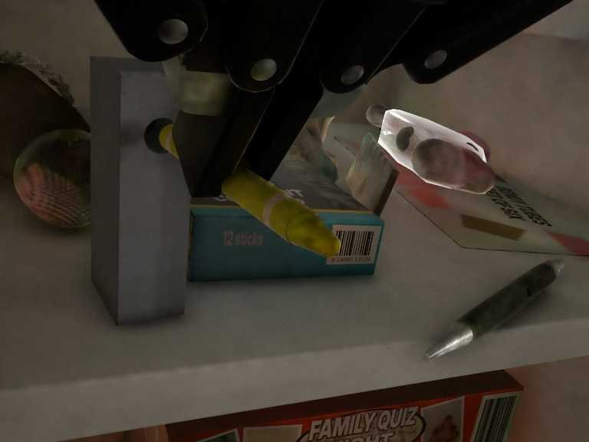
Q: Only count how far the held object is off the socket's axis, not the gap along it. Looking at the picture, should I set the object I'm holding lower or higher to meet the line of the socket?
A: lower

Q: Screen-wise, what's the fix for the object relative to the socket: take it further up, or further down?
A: Take it further down on the screen.

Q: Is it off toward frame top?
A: Yes
